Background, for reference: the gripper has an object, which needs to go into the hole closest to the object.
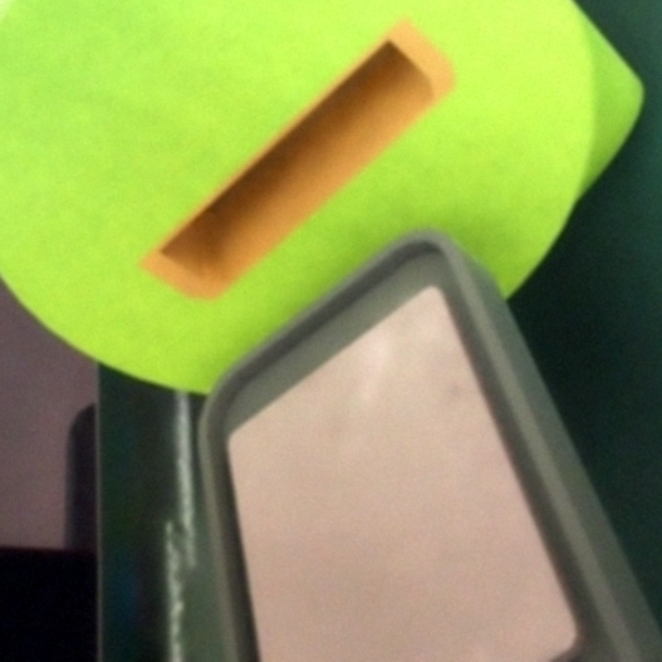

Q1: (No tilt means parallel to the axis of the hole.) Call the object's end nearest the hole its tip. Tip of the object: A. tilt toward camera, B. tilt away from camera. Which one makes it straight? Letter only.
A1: B
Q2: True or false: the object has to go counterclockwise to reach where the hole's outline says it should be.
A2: True.
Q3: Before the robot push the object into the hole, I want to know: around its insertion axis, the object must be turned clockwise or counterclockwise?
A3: Counterclockwise
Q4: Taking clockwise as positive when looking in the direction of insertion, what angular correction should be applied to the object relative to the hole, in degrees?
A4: -1.5°
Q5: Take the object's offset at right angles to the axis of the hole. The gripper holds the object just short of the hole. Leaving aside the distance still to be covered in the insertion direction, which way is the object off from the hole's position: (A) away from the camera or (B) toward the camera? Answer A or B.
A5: A
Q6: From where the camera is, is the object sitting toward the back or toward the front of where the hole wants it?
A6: back
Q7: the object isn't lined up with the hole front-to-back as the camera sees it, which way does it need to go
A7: forward, toward the camera
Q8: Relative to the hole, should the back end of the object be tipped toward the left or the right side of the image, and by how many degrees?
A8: Toward the left side, 1.6 degrees
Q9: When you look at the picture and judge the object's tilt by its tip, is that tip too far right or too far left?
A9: The tip is too far left.
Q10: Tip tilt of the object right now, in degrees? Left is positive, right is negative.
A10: +1.6°
